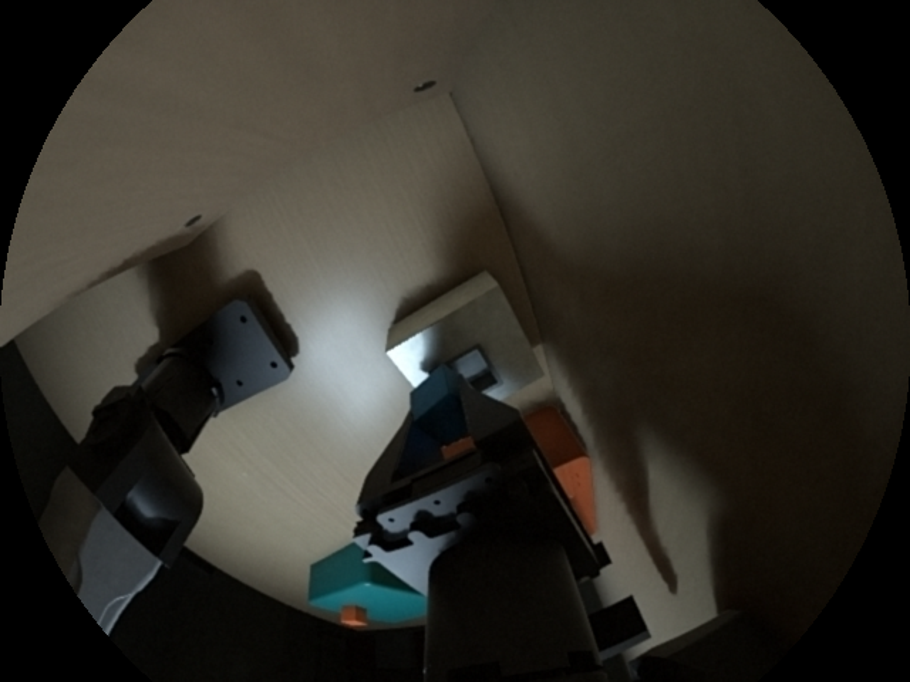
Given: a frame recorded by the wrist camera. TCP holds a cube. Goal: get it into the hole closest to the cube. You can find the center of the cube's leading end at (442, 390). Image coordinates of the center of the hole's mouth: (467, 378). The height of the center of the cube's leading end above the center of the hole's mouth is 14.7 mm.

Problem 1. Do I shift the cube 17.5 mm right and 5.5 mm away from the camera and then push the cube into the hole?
No. Roll the cube 14° clockwise, as seen from its rear end. Then make that move, and push it straight in.
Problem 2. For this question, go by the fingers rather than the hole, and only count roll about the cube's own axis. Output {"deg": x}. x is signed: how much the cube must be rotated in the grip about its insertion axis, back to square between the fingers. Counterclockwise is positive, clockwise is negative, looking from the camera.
{"deg": -14}
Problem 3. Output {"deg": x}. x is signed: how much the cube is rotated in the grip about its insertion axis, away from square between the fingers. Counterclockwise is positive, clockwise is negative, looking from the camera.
{"deg": 14}
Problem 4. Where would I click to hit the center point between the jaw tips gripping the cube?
(444, 393)
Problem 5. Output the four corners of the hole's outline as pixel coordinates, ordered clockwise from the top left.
(433, 373), (477, 349), (498, 382), (457, 404)
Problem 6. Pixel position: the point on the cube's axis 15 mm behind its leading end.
(444, 405)
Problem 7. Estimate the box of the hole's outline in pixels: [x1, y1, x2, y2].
[433, 349, 498, 404]
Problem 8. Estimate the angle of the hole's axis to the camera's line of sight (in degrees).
35
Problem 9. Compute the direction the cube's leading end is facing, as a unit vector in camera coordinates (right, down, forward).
[-0.14, -0.46, 0.87]
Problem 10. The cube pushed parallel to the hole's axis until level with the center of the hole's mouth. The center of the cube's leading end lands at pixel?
(440, 377)
